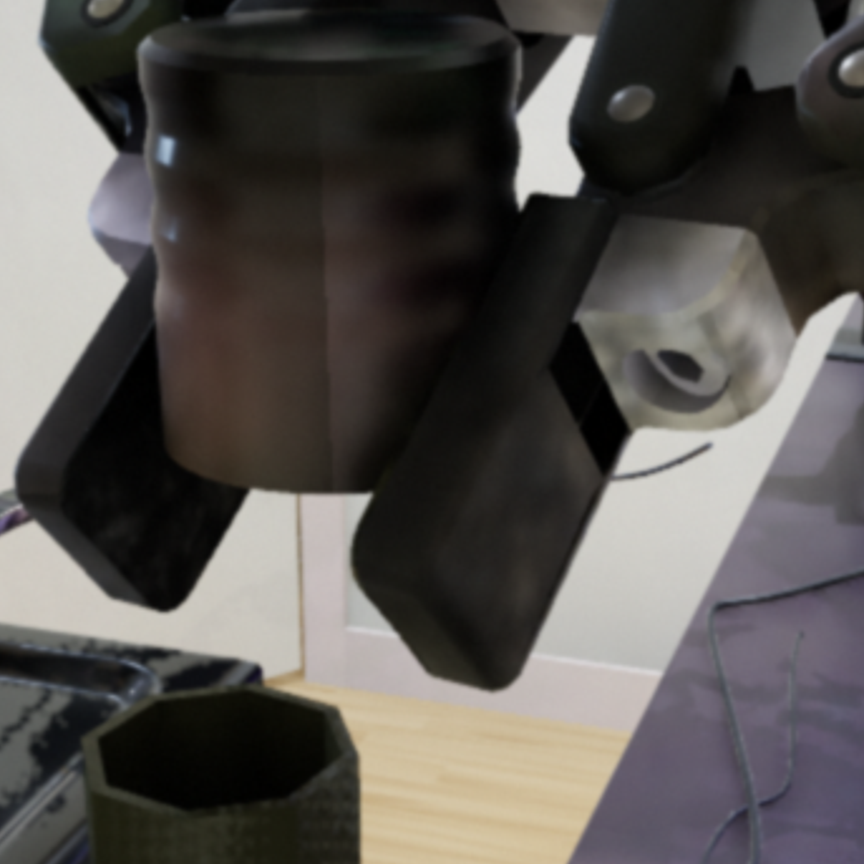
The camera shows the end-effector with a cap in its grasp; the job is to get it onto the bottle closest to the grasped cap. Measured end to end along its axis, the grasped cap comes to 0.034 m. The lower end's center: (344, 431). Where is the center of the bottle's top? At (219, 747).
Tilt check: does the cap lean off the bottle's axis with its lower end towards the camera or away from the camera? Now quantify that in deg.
Towards, 1°
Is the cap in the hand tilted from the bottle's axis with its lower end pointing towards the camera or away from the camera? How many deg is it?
Towards, 1°
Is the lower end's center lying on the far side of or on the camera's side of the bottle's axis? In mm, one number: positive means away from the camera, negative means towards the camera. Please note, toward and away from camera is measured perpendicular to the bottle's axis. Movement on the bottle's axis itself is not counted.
1.1
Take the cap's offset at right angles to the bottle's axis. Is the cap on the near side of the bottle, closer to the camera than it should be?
No
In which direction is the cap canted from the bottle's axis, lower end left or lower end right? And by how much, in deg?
Right, 1°
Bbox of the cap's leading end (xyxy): [163, 377, 520, 495]
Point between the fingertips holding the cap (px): (255, 596)
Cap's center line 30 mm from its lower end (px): (331, 84)
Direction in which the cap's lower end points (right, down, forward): [0.00, 0.94, 0.35]
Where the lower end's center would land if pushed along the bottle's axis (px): (349, 735)
